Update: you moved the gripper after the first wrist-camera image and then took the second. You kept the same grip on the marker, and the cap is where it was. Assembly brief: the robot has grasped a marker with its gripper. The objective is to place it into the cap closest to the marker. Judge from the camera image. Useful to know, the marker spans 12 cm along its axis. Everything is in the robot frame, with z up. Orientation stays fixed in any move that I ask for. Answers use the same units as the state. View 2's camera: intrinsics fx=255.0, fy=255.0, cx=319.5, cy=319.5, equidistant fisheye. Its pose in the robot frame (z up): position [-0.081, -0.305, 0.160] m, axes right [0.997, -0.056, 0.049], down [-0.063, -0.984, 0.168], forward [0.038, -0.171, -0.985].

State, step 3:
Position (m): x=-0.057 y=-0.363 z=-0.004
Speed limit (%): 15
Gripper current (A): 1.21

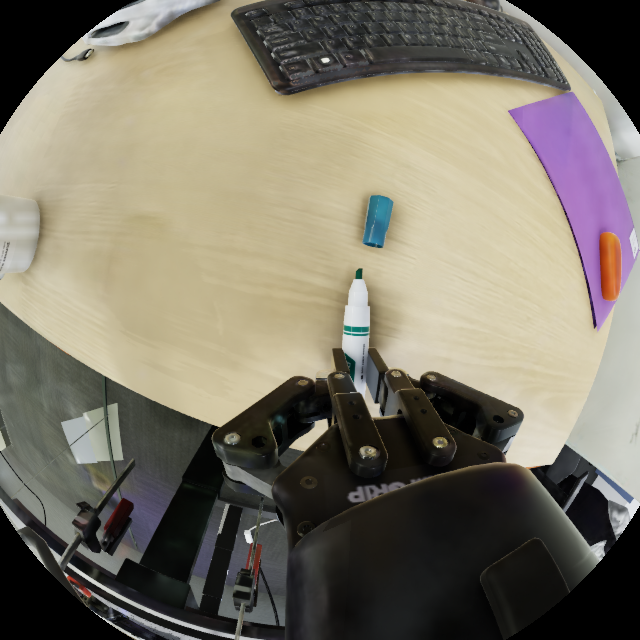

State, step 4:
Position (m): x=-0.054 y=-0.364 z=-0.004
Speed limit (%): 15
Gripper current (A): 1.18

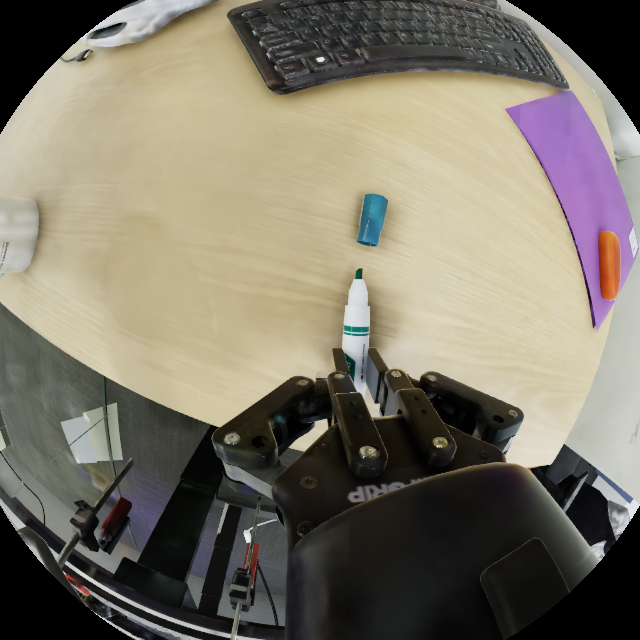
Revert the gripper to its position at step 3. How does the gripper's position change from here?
x=-0.003 y=0.001 z=0.000
